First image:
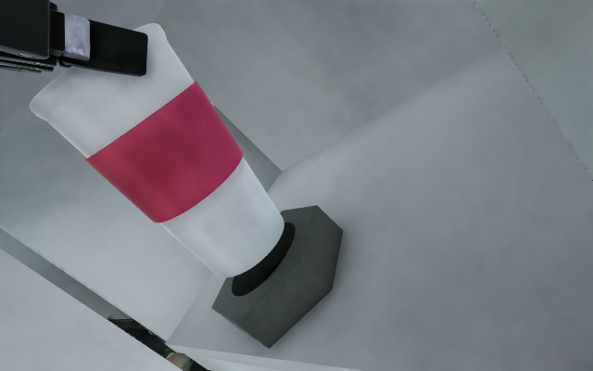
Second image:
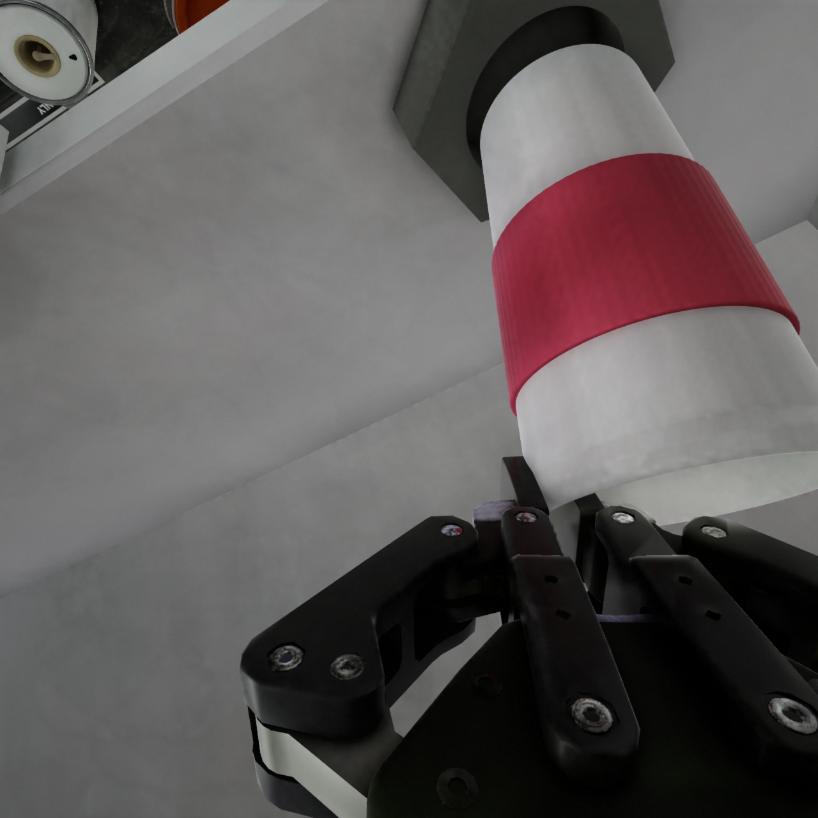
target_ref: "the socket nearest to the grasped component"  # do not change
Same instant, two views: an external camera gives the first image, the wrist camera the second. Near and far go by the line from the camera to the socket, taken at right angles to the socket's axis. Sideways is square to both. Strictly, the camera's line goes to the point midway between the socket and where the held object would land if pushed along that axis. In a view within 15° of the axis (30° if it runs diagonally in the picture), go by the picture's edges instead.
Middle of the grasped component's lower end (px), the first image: (249, 244)
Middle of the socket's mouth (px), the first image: (262, 257)
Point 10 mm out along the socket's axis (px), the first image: (253, 249)
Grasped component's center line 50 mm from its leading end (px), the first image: (209, 197)
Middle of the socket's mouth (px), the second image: (544, 105)
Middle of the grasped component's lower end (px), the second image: (559, 127)
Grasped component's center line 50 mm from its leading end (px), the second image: (589, 217)
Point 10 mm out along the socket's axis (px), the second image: (554, 117)
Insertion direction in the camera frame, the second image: [-0.28, -0.82, 0.50]
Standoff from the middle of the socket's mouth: 16.1 mm
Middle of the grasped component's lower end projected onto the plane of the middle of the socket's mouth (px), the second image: (543, 107)
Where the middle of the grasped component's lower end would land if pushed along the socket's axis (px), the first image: (263, 256)
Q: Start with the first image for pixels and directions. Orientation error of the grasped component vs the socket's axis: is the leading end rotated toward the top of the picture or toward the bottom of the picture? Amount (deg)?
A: Down, 8°
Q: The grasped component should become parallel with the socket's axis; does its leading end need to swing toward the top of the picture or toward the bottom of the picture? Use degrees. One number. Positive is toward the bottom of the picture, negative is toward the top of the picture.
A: -8
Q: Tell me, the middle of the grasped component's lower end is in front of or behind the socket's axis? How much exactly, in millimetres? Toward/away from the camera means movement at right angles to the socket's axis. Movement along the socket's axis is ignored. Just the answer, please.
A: In front, 0.3 mm
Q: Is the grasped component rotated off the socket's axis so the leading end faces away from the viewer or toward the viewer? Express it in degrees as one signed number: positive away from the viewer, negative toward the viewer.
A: 10
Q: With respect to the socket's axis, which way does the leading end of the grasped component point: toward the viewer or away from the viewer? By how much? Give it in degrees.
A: Away, 10°
